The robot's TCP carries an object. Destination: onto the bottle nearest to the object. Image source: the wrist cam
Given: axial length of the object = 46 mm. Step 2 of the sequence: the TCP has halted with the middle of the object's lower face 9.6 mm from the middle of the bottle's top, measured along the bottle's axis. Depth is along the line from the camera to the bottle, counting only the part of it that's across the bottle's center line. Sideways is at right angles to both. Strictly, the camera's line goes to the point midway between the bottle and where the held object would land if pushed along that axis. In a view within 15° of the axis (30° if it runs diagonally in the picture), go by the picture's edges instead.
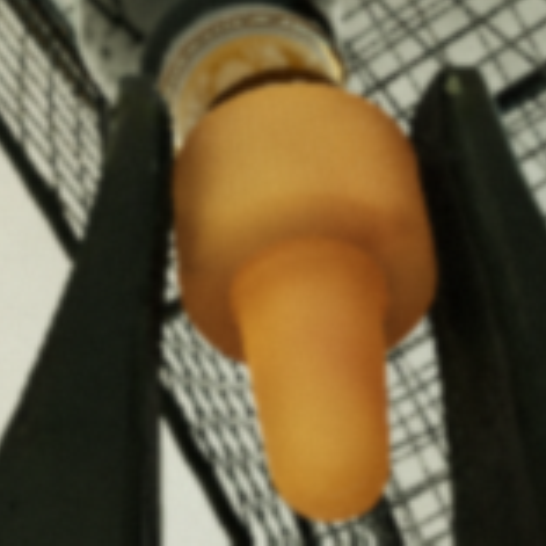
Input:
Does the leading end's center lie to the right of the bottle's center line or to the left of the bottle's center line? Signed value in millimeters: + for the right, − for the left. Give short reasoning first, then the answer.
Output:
Leading end at [293, 180], bottle at [280, 152]
Gap along the axis ≈ 9.6 mm
Pushed straight on, it lands at [278, 150]
Its miss has a component of 1.1 px to the left
Scale that way ≈ 7.07 px/mm
Offset = 1.1 / 7.07 = 0.2 mm
So: -0.2
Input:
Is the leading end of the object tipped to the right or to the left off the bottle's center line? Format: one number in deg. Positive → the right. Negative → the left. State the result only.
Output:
13
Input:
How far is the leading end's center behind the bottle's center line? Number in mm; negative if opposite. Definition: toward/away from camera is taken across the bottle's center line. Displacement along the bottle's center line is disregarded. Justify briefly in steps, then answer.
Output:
Leading end at [293, 180], bottle at [280, 152]
Gap along the axis ≈ 9.6 mm
Pushed straight on, it lands at [278, 150]
Its miss has a component of 2.7 px toward the viewer
Scale that way ≈ 6.35 px/mm
Offset = 2.7 / 6.35 = 0.4 mm
So: -0.4
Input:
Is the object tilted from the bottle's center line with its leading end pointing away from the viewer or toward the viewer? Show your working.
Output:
Leading end at [293, 180]
30 mm back along its center line: [315, 368]
If it were straight, that would be at [360, 312]
The difference has a component of 37.2 px away from the viewer
At about 8.05 px/mm, that's 37.2 / 8.05 = 4.6 mm
Its rear end leans asin(4.6 / 30) = 9° that way, so its leading end points toward the viewer
So: Toward
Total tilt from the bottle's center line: 16°
